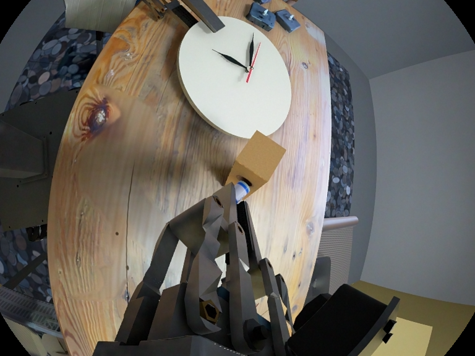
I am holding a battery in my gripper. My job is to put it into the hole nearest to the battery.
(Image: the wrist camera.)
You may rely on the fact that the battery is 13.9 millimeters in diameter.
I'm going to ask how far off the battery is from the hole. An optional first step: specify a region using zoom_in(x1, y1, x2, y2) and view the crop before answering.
zoom_in(190, 150, 290, 250)
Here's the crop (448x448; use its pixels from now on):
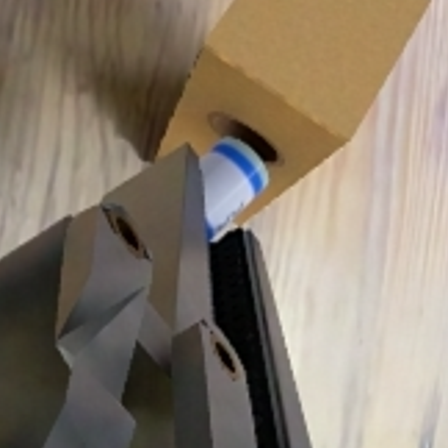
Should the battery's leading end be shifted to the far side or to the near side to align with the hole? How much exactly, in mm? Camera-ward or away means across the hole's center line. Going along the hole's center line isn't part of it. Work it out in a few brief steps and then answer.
Leading end at [245, 160], hole at [245, 140]
Gap along the axis ≈ 2.9 mm
Pushed straight in, it lands at [252, 150]
Its miss has a component of 4.7 px to the far side
Scale that way ≈ 1.45 px/mm
Offset = 4.7 / 1.45 = 3.2 mm
=> Near side, 3.2 mm
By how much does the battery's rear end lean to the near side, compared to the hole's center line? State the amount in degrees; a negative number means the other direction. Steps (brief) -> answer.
If it were straight, the battery would be seen about 73° from end-on
It's seen about 66° from end-on
Its rear end leans 73 - 66 = 7° to the near side, so its leading end points to the far side
=> +7
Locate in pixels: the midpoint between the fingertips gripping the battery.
[182, 227]
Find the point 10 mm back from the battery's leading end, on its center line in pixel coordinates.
[215, 190]
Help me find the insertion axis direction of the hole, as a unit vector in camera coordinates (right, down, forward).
[0.53, -0.79, 0.31]
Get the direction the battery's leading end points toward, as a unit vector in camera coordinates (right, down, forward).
[0.67, -0.62, 0.41]
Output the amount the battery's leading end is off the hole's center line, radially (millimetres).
4.1 mm
